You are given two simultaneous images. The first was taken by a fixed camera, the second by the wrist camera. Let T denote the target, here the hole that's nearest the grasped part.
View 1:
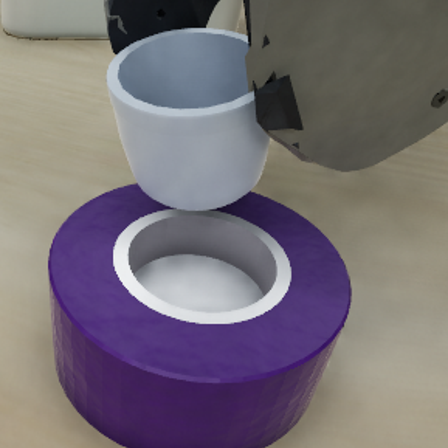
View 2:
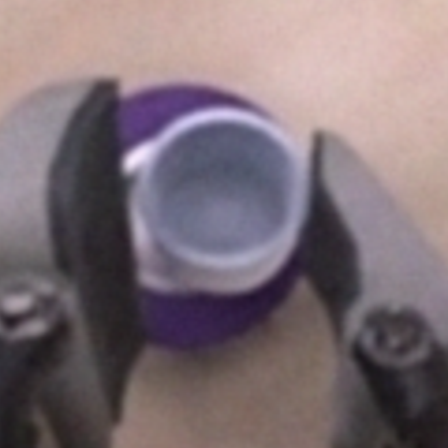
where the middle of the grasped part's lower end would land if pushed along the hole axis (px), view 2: [225, 239]
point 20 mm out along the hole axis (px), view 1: [218, 169]
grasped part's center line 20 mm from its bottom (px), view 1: [192, 79]
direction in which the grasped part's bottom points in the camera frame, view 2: [0.03, 0.47, 0.88]
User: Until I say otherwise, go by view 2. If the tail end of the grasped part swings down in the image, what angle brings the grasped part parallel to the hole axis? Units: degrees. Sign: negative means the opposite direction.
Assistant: 15
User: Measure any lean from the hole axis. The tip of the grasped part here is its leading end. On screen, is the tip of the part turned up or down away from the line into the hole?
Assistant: down
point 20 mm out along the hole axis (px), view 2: [173, 199]
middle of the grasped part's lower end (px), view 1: [198, 168]
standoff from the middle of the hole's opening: 1.4 cm
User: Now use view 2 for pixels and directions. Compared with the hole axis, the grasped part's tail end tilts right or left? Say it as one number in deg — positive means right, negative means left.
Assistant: 0
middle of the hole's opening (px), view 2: [180, 213]
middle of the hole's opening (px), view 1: [203, 259]
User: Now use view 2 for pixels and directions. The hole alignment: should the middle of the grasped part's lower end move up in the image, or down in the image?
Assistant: up
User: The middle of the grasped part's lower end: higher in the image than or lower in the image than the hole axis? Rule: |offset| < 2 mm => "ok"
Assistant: lower
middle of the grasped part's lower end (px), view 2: [225, 233]
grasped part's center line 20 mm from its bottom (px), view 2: [223, 191]
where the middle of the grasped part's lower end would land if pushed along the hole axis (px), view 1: [190, 224]
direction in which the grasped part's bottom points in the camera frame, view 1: [0.02, 0.84, 0.54]
